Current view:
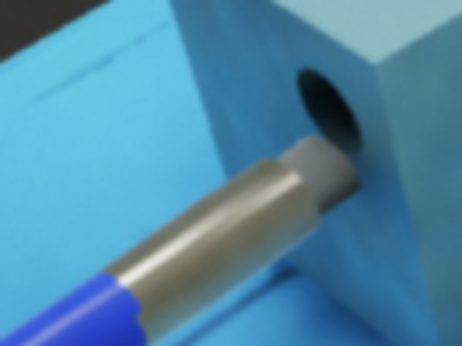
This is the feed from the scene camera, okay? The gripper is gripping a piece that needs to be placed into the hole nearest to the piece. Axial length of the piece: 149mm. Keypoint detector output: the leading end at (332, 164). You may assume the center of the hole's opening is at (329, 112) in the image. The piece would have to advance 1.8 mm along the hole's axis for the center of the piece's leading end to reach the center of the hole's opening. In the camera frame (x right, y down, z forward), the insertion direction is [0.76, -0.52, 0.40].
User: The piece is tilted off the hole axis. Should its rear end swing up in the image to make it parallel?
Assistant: yes

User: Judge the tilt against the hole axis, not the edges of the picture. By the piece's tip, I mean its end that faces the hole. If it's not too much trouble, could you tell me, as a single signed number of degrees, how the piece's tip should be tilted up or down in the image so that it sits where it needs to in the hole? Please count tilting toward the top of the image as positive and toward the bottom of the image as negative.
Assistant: -3.3°

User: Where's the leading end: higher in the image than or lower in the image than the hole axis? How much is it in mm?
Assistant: lower, 4.5 mm

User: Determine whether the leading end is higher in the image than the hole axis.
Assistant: no

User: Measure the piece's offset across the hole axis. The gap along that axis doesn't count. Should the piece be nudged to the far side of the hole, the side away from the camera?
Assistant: No

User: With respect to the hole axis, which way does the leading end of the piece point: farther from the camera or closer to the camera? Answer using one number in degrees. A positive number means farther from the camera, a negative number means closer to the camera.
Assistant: +6.3

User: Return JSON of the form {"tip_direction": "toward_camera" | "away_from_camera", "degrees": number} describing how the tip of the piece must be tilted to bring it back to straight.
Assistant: {"tip_direction": "toward_camera", "degrees": 6.3}

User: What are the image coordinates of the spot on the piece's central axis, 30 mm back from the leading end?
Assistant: (99, 328)

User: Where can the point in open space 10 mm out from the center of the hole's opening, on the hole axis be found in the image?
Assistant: (248, 161)

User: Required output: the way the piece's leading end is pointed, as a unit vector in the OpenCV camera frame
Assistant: [0.67, -0.55, 0.49]

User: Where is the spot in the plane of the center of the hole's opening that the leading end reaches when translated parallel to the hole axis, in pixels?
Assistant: (347, 155)

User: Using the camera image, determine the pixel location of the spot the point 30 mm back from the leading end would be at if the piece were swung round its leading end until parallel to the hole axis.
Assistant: (80, 317)
